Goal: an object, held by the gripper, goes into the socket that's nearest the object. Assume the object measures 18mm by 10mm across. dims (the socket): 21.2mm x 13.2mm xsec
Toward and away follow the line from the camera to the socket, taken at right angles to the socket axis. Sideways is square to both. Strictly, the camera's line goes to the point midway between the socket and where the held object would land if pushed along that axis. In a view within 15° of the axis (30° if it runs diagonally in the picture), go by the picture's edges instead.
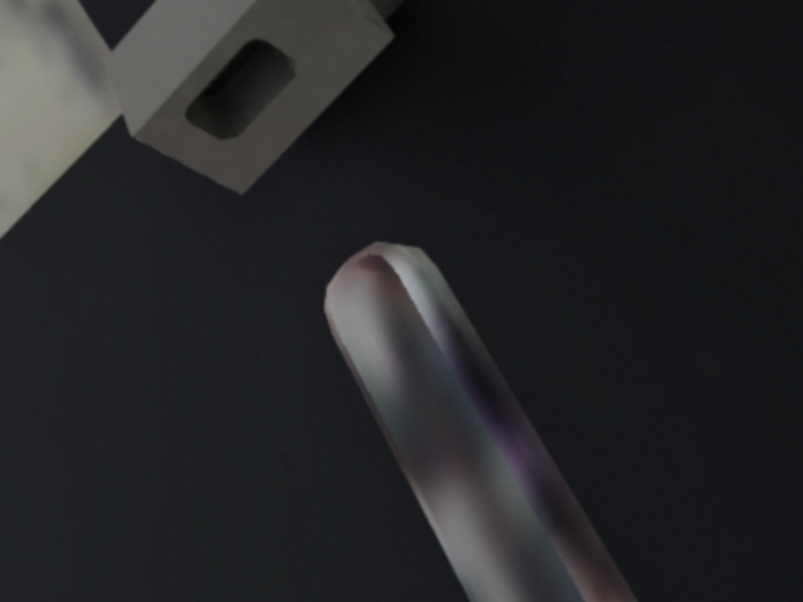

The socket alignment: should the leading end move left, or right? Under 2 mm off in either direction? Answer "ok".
Left
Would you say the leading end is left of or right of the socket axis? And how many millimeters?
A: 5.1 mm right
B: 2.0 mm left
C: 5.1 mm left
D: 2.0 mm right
A
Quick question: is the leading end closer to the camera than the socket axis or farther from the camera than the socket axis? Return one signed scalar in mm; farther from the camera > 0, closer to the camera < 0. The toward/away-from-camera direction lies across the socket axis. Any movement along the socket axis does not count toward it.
2.4
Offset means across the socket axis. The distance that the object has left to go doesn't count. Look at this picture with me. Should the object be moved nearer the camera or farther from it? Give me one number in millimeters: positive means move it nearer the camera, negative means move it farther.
+2.4 mm
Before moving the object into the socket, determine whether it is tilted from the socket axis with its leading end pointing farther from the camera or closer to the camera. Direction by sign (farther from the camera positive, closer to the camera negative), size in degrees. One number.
-15
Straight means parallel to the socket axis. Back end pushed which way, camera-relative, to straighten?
Toward the camera.
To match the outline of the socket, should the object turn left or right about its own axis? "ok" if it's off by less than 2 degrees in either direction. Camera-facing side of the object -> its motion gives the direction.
Right
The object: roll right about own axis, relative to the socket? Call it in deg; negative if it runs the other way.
-8
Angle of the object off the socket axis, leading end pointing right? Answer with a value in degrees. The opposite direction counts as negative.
-1
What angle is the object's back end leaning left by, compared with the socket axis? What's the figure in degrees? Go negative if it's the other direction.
-1
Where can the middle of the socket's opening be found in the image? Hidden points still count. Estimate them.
[241, 91]
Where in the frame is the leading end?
[362, 260]
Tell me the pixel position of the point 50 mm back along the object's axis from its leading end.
[529, 561]
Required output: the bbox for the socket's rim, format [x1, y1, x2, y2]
[185, 40, 295, 140]
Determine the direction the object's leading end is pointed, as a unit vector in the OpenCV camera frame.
[-0.41, -0.75, 0.52]
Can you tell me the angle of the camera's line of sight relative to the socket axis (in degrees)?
39 degrees
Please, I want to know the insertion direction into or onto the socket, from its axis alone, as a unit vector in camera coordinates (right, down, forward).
[-0.32, -0.61, 0.72]
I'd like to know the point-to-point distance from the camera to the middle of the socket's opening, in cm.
20.6 cm
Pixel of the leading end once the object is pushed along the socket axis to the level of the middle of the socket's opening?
[270, 87]
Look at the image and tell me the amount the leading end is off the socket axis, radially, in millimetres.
5.6 mm
